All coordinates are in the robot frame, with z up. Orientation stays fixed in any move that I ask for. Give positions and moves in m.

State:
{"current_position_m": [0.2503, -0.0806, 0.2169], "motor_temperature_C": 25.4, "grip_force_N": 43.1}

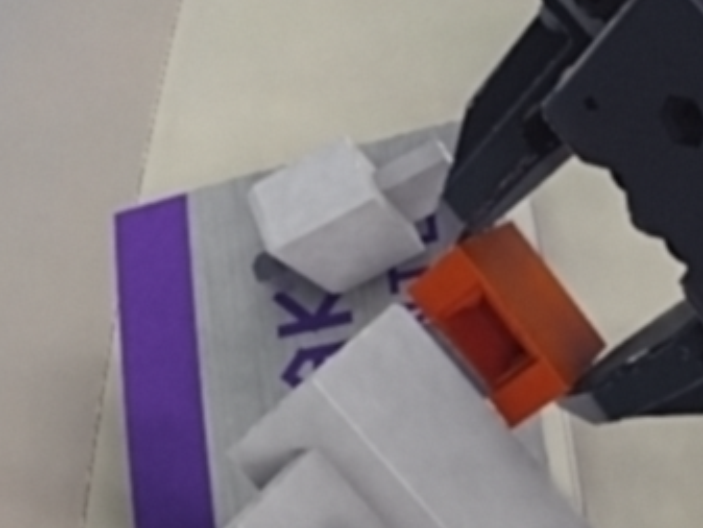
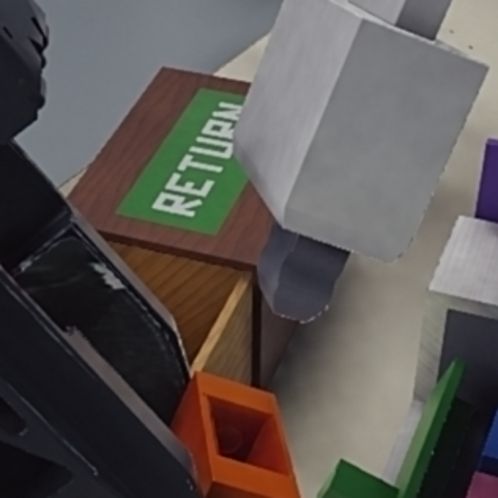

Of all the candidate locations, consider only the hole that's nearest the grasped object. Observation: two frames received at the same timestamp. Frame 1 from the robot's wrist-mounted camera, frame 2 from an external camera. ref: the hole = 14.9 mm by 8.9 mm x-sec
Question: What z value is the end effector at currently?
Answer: 0.2169 m
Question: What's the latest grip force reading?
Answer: 43.1 N
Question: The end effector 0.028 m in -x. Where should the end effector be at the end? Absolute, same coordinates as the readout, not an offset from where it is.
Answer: [0.2223, -0.0806, 0.2169]
